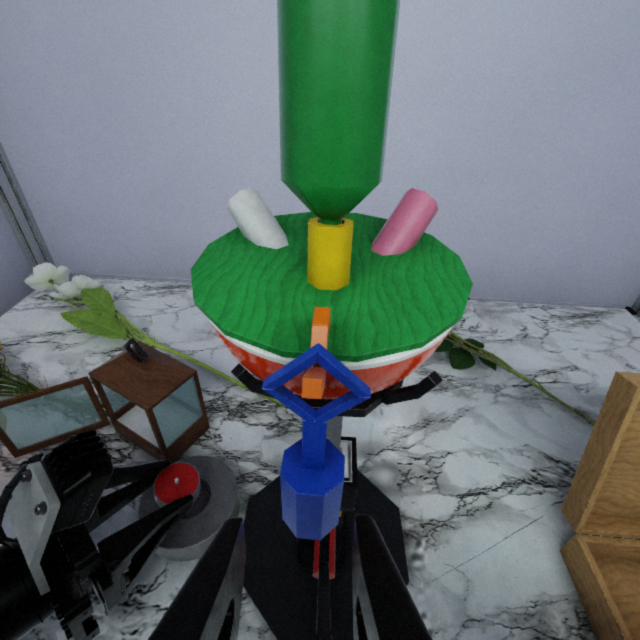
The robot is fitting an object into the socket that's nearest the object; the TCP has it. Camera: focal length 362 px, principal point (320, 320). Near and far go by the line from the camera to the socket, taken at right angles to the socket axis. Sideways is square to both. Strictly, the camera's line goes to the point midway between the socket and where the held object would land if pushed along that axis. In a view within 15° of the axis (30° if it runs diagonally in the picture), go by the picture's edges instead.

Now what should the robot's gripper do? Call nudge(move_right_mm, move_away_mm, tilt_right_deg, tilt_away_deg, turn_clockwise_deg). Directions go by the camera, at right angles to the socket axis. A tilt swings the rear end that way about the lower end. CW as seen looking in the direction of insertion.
nudge(6.5, 1.5, -4, 7, 0)
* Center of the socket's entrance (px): (189, 497)
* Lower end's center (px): (178, 489)
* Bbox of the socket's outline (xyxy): [167, 477, 211, 518]
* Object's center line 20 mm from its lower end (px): (176, 479)
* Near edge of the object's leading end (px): (184, 509)
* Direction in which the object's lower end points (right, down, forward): [-0.16, 0.76, 0.63]
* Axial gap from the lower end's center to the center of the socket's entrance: 22.0 mm
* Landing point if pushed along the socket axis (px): (182, 502)
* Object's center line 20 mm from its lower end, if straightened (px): (173, 477)
